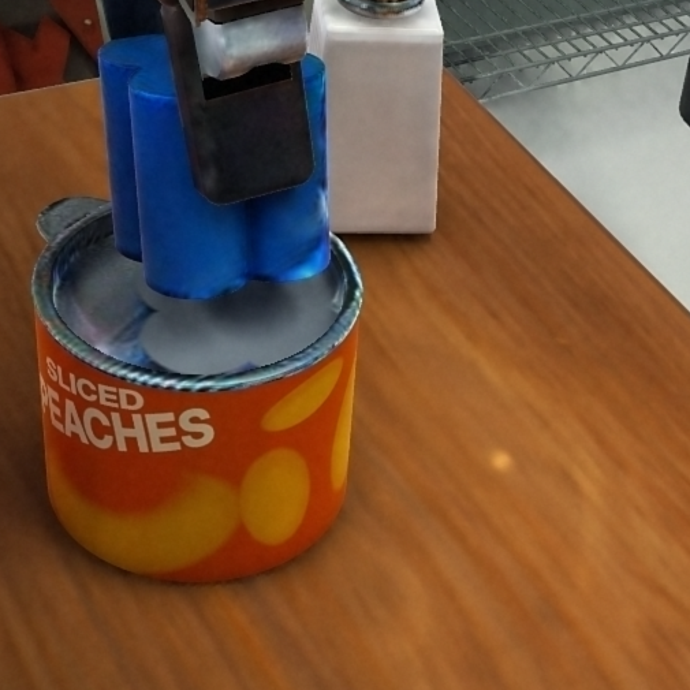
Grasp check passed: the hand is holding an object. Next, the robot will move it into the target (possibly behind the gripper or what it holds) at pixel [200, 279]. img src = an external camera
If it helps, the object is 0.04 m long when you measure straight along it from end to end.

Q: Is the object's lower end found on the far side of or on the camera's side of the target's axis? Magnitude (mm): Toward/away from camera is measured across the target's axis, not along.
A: Far side, 1.7 mm

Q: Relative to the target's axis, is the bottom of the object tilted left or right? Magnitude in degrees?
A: Right, 4°

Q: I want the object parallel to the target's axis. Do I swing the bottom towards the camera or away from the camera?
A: Away

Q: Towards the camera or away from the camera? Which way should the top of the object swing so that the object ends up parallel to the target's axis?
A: Towards

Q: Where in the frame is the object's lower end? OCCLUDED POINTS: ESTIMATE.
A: [222, 252]

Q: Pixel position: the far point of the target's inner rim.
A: [201, 196]

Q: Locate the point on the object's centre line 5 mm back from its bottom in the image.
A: [221, 229]

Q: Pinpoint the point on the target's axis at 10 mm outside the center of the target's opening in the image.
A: [200, 238]

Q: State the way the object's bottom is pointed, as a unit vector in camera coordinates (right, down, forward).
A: [-0.03, 0.86, 0.51]

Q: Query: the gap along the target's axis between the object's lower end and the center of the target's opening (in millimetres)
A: 5.5 mm

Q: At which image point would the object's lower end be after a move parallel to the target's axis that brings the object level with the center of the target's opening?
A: [222, 275]

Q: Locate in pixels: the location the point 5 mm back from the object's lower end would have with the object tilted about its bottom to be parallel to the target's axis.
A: [222, 231]
